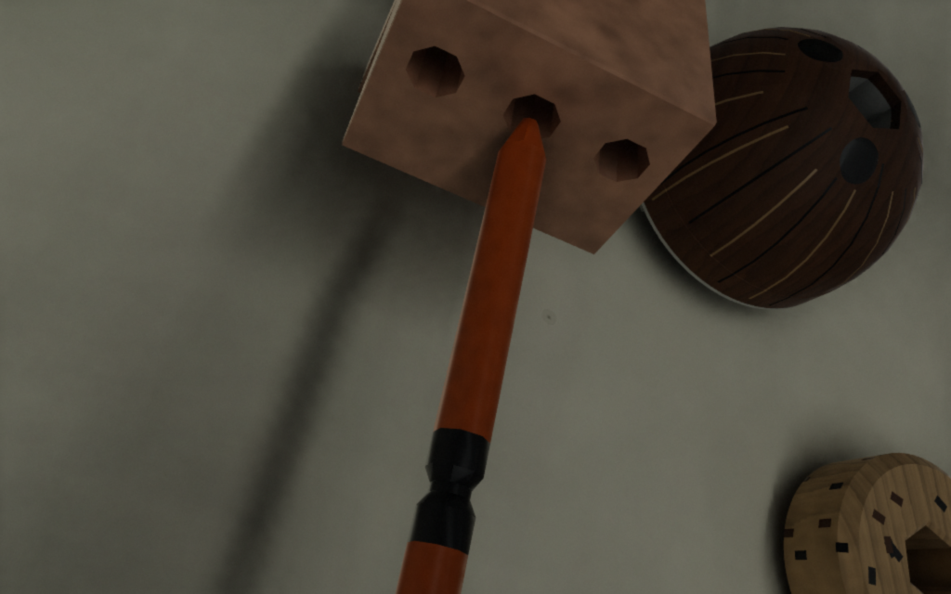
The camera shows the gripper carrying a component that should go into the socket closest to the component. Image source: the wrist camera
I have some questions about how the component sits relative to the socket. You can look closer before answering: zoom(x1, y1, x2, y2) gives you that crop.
zoom(380, 40, 660, 320)
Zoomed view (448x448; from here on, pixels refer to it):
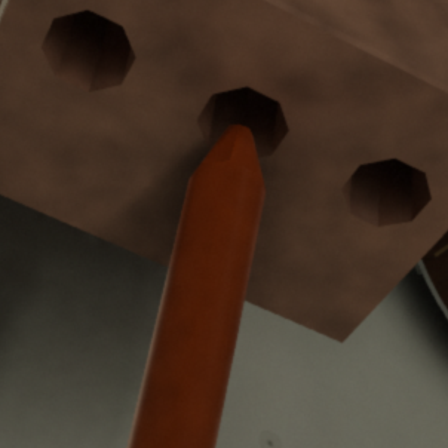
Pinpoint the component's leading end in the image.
(238, 133)
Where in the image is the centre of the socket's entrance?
(242, 125)
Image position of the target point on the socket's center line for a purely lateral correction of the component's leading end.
(242, 128)
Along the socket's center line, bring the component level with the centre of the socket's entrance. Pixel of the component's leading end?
(239, 130)
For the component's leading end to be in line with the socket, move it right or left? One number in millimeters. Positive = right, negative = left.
0
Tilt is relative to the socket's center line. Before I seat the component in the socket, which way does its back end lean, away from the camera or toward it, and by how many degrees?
Away from the camera, by 12 degrees.
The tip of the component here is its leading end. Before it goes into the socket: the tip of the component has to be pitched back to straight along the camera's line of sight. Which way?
Away from the lens
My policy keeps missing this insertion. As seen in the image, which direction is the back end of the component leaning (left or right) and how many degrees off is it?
Left, 3 degrees
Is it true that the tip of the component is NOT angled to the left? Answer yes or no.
yes
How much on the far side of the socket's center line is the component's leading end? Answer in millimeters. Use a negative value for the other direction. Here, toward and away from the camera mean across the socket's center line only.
1
